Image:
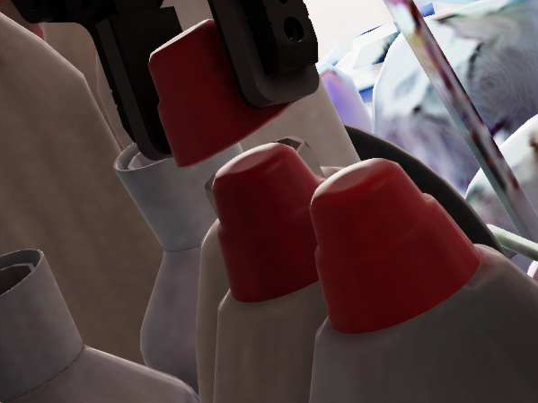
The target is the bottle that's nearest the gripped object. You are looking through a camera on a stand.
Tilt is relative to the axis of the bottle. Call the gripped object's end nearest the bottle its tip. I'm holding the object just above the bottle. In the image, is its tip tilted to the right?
Yes
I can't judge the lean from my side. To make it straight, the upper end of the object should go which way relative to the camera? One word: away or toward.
toward
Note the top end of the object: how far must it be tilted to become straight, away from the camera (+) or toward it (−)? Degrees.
-9°
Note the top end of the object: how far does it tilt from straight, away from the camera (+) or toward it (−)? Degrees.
9°
